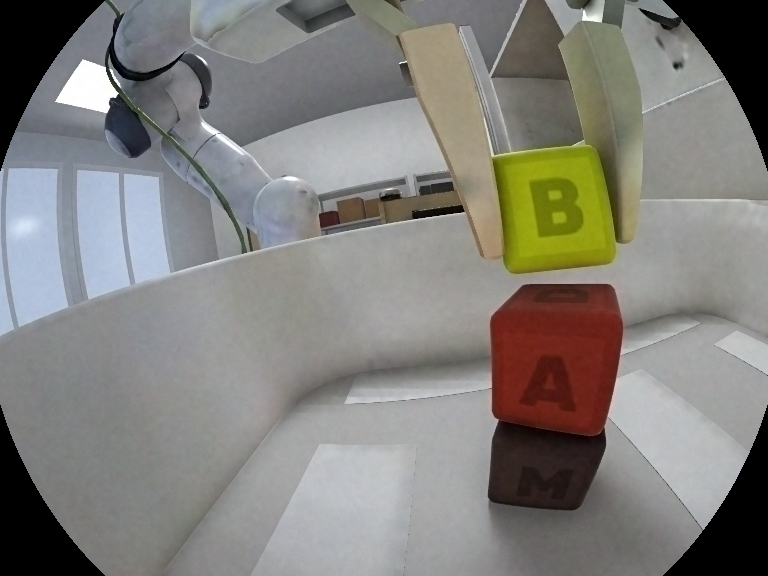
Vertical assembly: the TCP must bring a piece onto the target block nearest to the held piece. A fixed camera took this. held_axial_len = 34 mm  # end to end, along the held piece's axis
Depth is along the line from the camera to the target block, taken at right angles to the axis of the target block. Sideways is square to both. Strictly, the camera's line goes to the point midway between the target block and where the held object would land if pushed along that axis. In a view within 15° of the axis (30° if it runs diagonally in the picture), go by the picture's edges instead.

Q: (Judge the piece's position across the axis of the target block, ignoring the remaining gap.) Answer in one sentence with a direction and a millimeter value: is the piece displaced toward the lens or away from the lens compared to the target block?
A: It is displaced 15 mm away from the lens.
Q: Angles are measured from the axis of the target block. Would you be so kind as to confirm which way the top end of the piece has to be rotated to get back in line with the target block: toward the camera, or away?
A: Toward
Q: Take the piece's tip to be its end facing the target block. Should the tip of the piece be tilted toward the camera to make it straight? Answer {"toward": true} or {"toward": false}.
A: {"toward": false}
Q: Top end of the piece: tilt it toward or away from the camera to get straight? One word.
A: toward
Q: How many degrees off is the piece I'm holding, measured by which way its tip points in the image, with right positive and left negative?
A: 2.1°
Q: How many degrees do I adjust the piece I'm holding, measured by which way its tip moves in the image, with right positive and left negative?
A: -2.1°
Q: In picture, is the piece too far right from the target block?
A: No
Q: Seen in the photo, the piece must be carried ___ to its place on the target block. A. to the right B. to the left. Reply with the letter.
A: A
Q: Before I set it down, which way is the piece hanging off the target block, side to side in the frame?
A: Left
